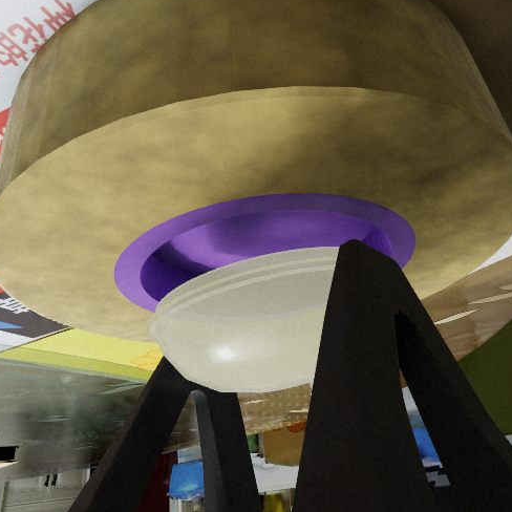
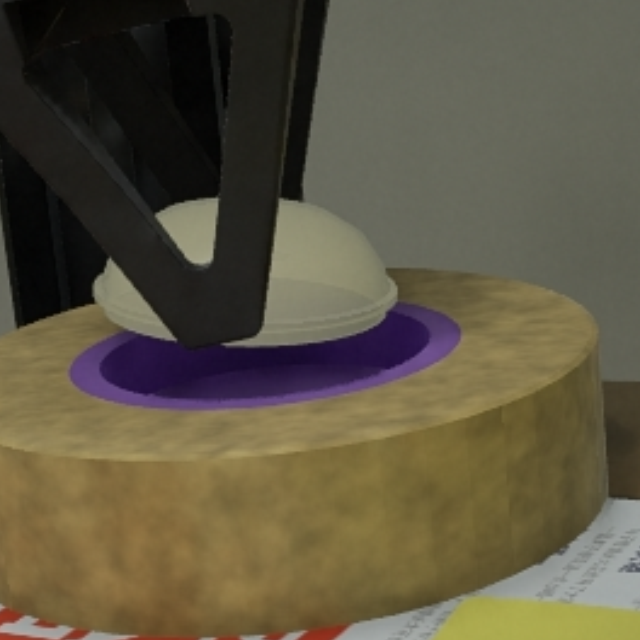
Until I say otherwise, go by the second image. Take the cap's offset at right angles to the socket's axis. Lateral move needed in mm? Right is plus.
2.8 mm
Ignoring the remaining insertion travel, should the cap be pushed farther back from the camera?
No.
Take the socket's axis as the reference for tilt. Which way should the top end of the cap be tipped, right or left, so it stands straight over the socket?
It should be tipped left.
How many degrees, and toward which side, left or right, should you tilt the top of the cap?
6.6 degrees, left
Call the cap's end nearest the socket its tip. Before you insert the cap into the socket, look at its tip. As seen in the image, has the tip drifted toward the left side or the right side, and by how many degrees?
The left side, 6.6 degrees
